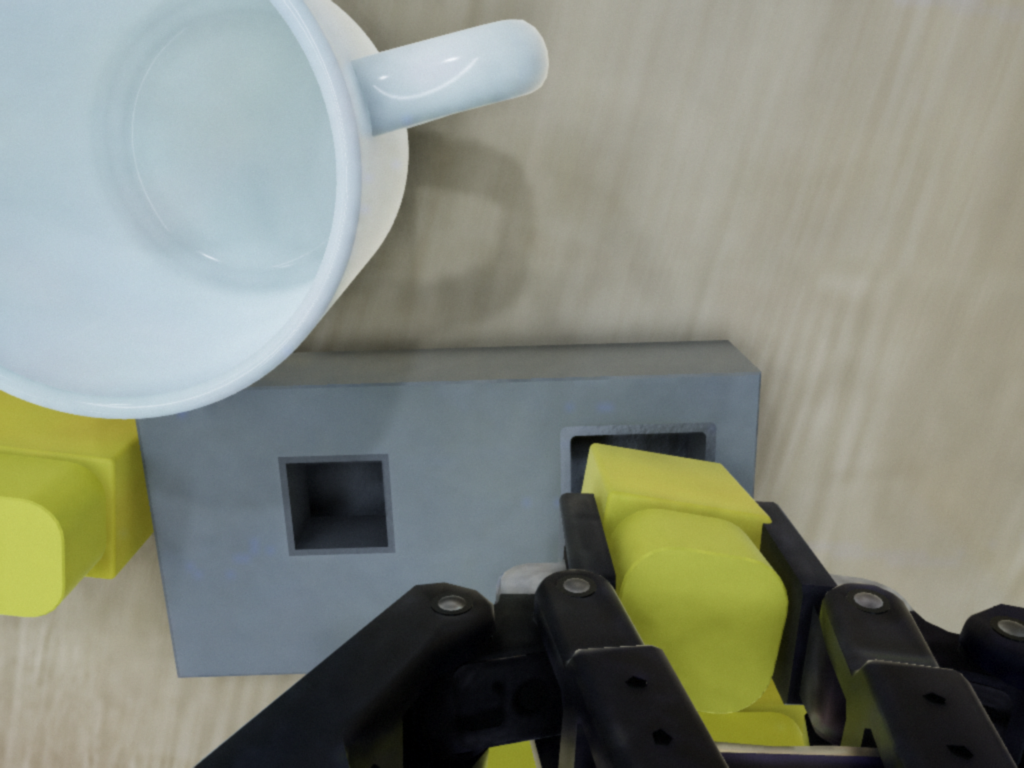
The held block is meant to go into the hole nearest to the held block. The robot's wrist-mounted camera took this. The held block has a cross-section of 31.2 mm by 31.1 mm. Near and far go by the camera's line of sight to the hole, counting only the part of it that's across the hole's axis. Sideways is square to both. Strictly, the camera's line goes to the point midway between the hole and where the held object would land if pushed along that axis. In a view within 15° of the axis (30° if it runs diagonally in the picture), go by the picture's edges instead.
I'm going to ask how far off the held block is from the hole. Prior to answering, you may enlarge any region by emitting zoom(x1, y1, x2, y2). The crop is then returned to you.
zoom(400, 328, 840, 768)
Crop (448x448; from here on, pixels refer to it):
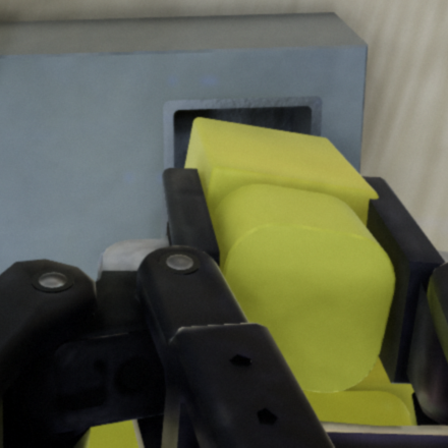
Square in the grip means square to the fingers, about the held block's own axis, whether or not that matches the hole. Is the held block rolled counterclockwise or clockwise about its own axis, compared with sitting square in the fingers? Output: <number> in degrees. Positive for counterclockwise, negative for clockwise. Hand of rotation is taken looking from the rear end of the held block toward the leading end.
-7
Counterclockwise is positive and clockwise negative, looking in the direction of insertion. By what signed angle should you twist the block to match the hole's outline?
+11°
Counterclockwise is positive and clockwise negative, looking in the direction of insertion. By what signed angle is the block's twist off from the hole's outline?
-11°
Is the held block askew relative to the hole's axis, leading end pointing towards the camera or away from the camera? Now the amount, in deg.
Away, 7°
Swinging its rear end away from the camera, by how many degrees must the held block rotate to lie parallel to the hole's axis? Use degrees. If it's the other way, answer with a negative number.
7
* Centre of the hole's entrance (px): (241, 171)
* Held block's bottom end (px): (248, 192)
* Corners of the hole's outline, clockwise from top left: (173, 109), (311, 105), (306, 230), (174, 234)
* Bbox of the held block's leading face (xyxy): [169, 115, 330, 267]
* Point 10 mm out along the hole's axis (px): (248, 190)
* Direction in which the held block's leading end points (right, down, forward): [0.00, -0.17, 0.99]
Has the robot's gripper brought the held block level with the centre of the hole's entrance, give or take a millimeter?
No
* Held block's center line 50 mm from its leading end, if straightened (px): (296, 321)
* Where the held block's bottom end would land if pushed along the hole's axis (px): (241, 174)
